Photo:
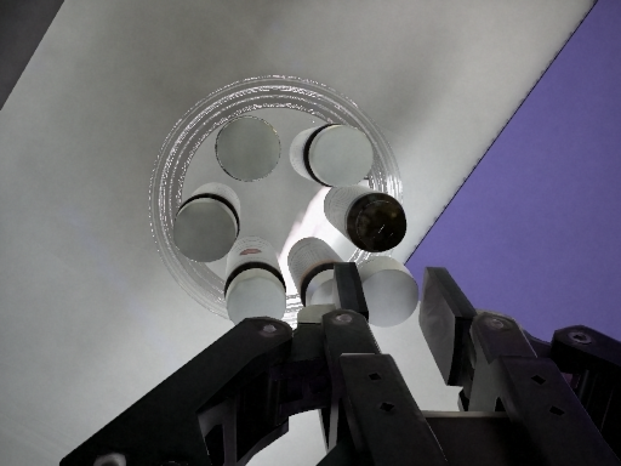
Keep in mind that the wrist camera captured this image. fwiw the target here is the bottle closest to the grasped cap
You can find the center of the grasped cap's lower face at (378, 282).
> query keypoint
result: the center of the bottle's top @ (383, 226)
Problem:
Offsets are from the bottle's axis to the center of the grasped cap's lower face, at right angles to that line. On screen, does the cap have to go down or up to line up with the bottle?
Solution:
Up
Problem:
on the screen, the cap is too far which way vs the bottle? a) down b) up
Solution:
a
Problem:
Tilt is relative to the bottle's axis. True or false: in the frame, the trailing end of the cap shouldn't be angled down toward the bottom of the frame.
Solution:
True
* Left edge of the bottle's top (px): (359, 227)
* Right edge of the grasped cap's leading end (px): (406, 282)
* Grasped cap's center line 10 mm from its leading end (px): (385, 294)
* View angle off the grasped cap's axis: 26.9 deg
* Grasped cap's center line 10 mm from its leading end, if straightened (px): (386, 290)
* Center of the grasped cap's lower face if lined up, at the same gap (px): (393, 232)
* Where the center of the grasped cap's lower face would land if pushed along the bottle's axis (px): (369, 274)
